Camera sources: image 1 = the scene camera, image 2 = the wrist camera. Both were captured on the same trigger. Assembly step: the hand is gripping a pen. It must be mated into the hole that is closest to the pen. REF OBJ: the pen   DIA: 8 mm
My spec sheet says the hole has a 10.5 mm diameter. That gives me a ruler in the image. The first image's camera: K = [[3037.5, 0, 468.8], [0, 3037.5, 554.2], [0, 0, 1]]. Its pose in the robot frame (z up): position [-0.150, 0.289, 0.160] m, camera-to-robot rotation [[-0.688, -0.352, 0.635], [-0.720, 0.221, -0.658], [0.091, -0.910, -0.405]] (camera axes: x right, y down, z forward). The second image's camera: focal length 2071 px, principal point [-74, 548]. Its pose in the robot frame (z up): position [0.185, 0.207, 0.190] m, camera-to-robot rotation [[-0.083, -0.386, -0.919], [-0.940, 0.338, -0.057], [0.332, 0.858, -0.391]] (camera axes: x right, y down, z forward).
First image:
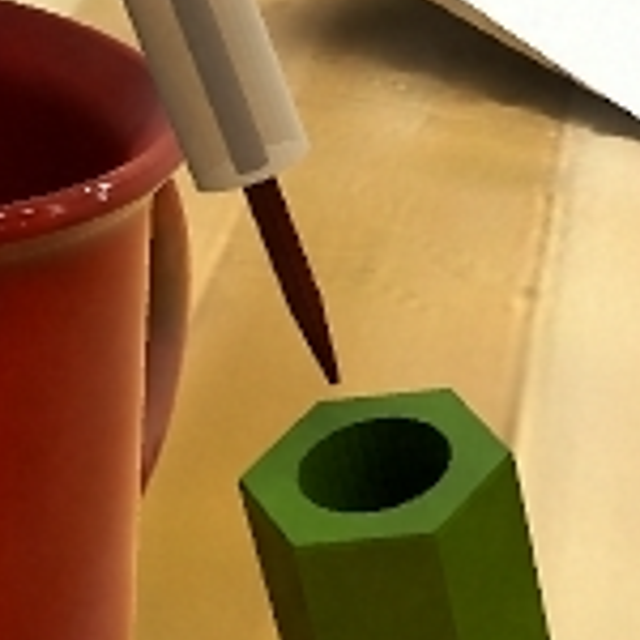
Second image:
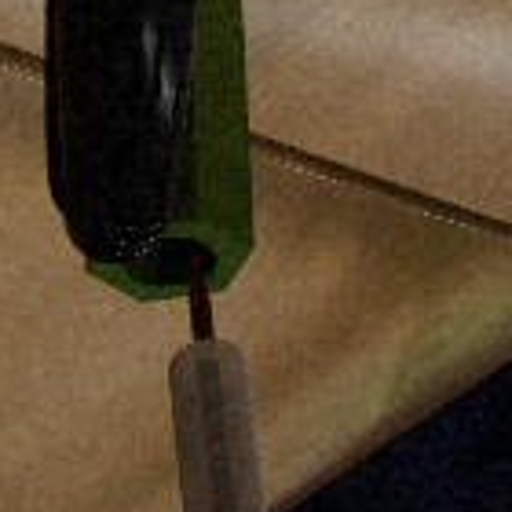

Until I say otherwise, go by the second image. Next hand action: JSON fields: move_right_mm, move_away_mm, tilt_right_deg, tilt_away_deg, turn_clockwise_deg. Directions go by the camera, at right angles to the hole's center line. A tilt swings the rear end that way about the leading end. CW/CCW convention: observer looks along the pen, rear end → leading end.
{"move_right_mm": -2.7, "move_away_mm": 5.6, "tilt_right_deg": -3, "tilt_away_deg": 16, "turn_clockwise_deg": 0}
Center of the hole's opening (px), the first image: [374, 464]
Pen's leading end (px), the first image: [335, 382]
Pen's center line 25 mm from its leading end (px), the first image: [204, 40]
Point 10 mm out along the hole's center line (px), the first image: [345, 341]
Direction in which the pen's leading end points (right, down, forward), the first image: [0.32, 0.86, 0.39]
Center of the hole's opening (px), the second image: [169, 262]
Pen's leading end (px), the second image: [194, 258]
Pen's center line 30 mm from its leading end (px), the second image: [219, 470]
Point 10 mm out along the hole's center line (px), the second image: [171, 342]
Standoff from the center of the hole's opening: 3.0 mm
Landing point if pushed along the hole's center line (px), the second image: [193, 233]
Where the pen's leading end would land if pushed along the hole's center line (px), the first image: [343, 418]
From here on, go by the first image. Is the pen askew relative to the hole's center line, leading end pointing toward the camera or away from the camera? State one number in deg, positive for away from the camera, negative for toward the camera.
-15
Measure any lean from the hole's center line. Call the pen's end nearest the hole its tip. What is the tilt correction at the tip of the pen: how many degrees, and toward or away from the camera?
15° away from the camera
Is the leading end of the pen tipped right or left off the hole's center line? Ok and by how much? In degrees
Right, 7°
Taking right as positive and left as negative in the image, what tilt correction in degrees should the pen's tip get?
-7°
